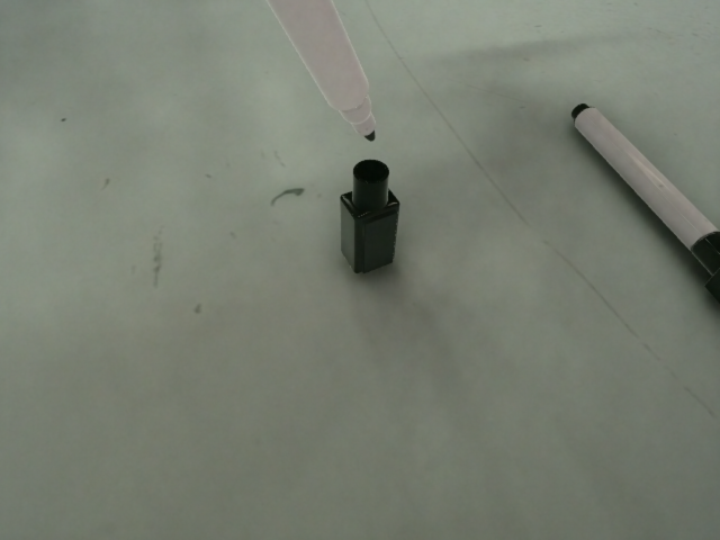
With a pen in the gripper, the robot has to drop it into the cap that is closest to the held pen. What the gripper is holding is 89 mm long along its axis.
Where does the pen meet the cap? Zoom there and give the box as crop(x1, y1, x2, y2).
crop(250, 0, 500, 250)
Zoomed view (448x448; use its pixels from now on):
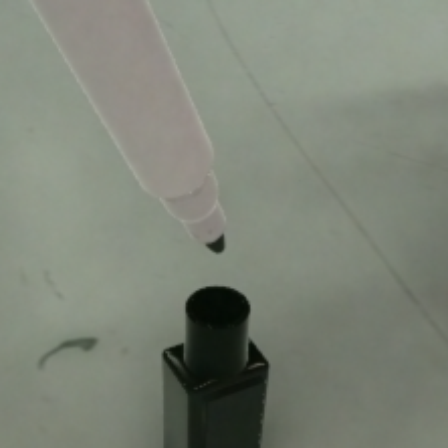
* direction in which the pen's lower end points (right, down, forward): [0.29, 0.28, 0.91]
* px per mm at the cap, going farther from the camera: 4.8
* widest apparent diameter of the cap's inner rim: 53 px
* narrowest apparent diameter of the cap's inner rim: 35 px
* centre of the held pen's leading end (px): (219, 248)
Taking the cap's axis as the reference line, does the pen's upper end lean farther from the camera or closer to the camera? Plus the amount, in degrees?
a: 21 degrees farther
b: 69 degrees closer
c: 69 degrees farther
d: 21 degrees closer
d
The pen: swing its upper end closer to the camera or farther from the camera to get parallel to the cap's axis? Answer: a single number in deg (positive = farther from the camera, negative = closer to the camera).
21
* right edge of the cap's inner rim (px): (244, 307)
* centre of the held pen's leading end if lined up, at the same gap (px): (220, 248)
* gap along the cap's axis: 9.9 mm
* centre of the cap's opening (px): (217, 306)
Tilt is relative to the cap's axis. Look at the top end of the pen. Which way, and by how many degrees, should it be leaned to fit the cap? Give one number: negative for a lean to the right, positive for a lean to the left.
-17°
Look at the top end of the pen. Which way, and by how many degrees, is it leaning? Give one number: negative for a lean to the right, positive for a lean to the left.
+17°
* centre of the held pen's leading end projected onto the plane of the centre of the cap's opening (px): (216, 306)
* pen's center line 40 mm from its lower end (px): (99, 17)
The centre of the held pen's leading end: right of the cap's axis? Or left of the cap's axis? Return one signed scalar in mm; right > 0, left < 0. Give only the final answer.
-0.2
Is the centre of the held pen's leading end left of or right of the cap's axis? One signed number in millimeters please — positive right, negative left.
-0.2
